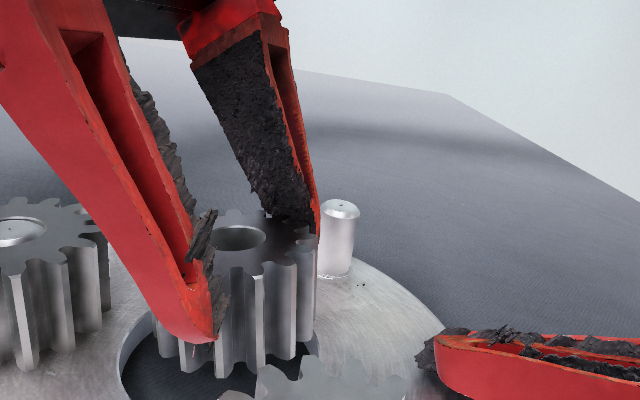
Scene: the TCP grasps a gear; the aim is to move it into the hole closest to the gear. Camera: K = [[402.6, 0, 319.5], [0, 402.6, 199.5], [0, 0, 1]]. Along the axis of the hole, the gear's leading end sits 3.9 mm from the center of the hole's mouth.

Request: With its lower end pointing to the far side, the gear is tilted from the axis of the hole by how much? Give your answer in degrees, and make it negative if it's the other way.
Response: -4
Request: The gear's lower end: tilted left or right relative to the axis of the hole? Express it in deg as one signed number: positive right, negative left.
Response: 6
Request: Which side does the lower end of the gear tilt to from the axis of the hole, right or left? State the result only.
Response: Right
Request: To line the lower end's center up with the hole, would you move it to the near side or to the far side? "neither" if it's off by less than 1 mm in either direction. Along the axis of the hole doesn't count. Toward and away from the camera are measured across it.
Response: Near side
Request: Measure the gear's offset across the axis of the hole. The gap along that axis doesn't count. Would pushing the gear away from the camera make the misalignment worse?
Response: Yes
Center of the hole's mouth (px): (225, 344)
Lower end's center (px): (237, 322)
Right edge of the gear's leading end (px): (314, 317)
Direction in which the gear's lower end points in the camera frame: [-0.03, 0.95, 0.32]
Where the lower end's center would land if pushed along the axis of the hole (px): (236, 333)
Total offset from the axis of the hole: 5.2 mm
